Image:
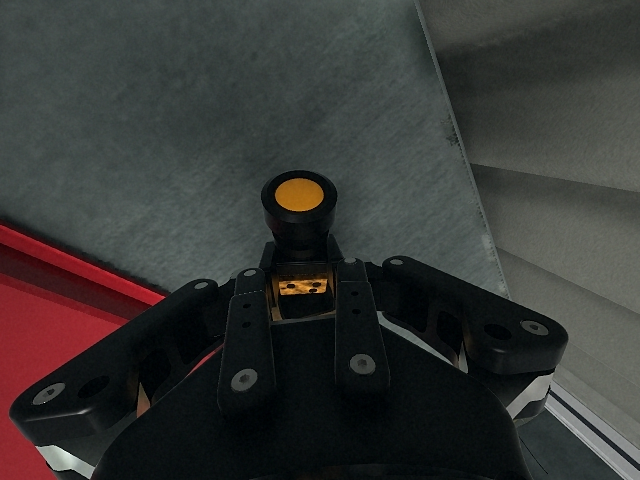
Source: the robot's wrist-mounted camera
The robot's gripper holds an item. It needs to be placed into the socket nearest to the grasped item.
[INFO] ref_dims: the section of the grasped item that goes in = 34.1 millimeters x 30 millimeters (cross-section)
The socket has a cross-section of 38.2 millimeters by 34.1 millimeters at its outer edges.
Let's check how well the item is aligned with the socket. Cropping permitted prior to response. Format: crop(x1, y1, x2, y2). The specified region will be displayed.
crop(170, 140, 400, 370)
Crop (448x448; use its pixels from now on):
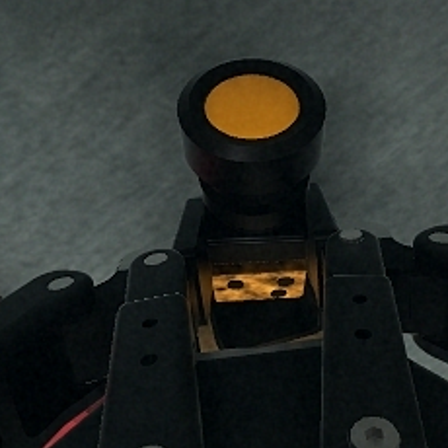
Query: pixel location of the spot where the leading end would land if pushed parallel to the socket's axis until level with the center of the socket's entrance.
[259, 282]
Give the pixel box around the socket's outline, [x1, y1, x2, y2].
[202, 245, 325, 354]
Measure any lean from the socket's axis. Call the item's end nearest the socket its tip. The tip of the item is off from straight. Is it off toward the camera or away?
away
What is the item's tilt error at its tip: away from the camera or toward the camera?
The tip is off by 13° away from the camera.
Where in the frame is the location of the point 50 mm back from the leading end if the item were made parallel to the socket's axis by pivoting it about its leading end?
[249, 131]
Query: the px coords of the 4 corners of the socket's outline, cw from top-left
[202, 266], [289, 245], [325, 326], [223, 354]
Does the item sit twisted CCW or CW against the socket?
It sits twisted 13° CW.
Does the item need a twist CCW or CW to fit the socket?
It needs a 13° twist CCW.
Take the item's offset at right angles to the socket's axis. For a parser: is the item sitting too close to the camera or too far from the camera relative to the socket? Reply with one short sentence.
It is too far from the camera.
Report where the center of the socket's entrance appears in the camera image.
[260, 294]
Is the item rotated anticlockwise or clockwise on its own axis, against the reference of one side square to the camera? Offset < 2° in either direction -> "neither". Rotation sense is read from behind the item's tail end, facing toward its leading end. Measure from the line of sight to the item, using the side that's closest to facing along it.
neither
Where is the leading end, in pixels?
[257, 255]
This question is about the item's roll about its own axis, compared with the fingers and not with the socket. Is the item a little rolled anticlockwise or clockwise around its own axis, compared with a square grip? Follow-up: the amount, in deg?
Clockwise, 2°
